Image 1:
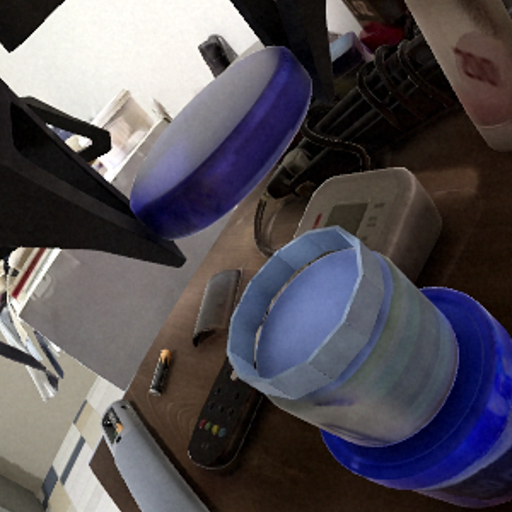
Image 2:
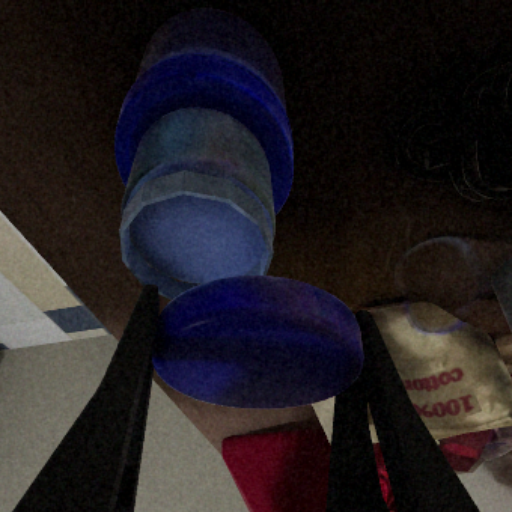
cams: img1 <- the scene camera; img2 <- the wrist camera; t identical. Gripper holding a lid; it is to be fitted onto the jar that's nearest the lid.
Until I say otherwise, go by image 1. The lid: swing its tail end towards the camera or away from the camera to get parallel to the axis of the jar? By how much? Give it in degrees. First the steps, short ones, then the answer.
Leading end at (231, 155)
10 mm back along its center line: (206, 130)
If it were straight, that would be at (206, 129)
The difference has a component of 0.5 px towards the camera
At about 0.8 px/mm, that's 0.5 / 0.8 = 0.6 mm
Its tail end leans asin(0.6 / 10) = 3° that way, so its leading end points away from the camera
So: 3 degrees away

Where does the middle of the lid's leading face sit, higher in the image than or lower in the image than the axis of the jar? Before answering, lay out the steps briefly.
Leading end at (231, 155), jar at (289, 299)
Gap along the axis ≈ 38.1 mm
Pushed straight on, it lands at (319, 240)
Its miss has a component of 64.3 px up in the image
Scale that way ≈ 3.35 px/mm
Offset = 64.3 / 3.35 = 19.2 mm
So: higher

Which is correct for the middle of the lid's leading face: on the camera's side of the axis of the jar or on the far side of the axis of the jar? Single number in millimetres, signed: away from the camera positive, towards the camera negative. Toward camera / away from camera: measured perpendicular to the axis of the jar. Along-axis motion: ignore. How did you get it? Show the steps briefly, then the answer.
Image 1: leading end at (231, 155), jar at (289, 299)
Image 2: leading end at (257, 335), jar at (198, 257)
Let g be the gap along the axis, d the offset away from image 1's camera, and s the offset downward in image 1
s ≈ -19.2 mm
In image 1 it looks 36.2 mm out along the axis: 0.85 g + 0.52 d + 0.04 s = 36.2
In image 2 it looks 20.4 mm out along the axis: 0.7 g - 0.72 d = 20.4
Solving: g = 38.1 mm, d = 8.7 mm
So: 8.7
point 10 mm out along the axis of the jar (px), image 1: (264, 279)
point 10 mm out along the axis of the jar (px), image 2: (196, 278)
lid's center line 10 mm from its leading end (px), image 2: (257, 365)
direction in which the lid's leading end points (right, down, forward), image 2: [-0.02, -0.88, 0.47]
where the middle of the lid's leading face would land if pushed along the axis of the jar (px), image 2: (255, 246)

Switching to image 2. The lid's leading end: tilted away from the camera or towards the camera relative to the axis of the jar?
towards

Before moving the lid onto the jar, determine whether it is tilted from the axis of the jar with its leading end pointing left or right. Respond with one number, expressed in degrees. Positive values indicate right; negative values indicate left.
1

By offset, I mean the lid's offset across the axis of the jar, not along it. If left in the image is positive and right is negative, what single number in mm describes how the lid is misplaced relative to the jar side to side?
-19.9 mm
